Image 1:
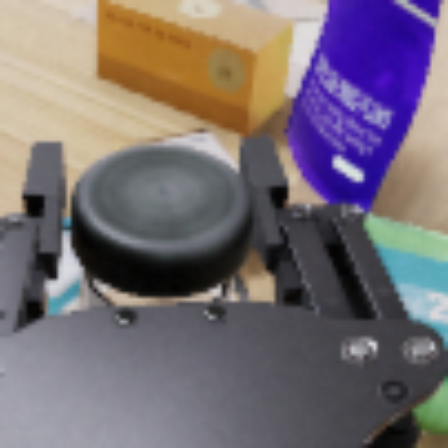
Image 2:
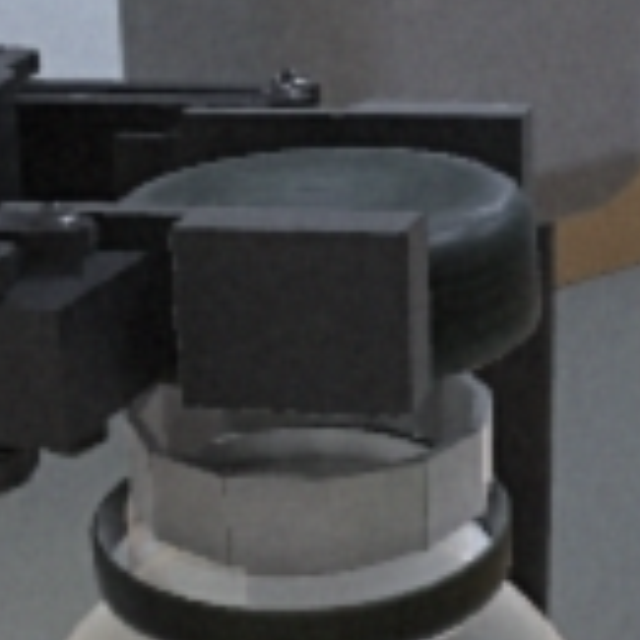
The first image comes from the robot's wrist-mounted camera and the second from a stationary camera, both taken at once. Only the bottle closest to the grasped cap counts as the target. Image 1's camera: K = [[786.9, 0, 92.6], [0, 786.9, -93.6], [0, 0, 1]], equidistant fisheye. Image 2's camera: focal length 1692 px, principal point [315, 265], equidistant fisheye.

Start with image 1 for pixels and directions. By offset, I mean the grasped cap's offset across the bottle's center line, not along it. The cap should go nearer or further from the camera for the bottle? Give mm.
Nearer, 2 mm.
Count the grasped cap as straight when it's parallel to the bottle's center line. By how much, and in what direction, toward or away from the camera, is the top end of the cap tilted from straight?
2° toward the camera
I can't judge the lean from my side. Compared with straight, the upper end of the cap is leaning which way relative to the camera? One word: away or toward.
toward
